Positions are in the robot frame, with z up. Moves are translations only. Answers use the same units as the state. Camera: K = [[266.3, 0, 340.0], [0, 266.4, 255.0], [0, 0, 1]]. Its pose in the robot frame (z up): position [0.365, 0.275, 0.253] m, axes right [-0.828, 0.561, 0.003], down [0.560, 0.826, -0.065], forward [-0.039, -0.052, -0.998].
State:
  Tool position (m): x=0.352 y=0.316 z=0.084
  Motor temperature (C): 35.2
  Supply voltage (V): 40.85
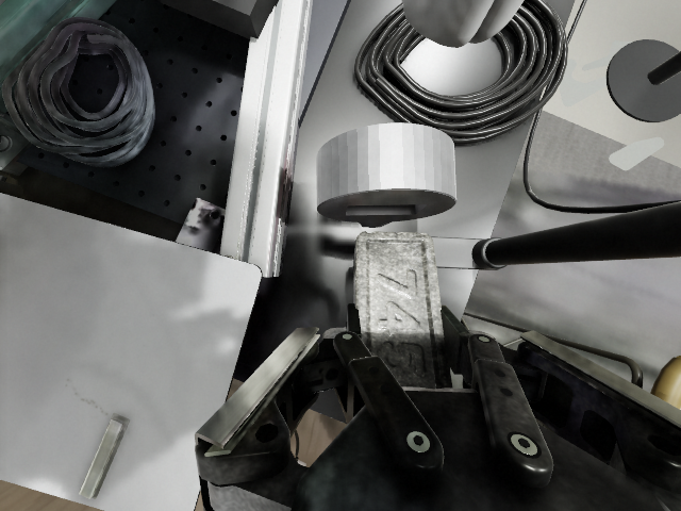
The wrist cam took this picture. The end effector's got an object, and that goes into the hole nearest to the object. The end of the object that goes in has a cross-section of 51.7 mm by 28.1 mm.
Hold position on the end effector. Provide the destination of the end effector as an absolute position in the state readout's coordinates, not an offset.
x=0.352 y=0.316 z=0.084
